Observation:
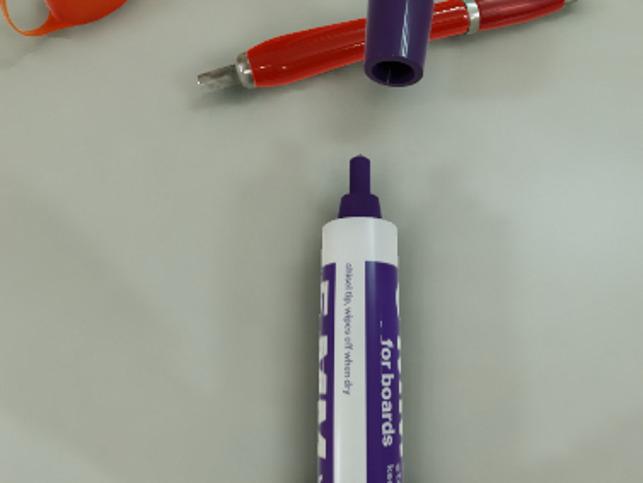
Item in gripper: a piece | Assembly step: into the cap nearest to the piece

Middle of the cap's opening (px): (393, 72)
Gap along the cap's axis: 22 mm
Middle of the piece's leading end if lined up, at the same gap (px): (384, 151)
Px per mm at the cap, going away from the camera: 2.0
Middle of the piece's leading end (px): (360, 153)
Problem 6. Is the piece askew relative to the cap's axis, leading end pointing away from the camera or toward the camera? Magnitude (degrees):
Away, 6°
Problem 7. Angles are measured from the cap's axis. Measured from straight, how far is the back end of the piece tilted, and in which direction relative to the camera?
6°, toward the camera
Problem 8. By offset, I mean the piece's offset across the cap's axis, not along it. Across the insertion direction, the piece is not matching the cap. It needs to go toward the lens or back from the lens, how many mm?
Toward the lens, 3 mm.
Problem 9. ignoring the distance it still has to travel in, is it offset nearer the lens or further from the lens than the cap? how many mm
further from the lens, 3 mm
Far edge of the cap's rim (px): (391, 83)
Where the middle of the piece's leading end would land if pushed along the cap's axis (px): (370, 76)
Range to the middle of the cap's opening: 12.3 cm
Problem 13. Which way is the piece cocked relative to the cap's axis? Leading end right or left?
Left
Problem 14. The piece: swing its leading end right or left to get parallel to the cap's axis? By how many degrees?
Right, 7°
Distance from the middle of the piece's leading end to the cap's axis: 7 mm
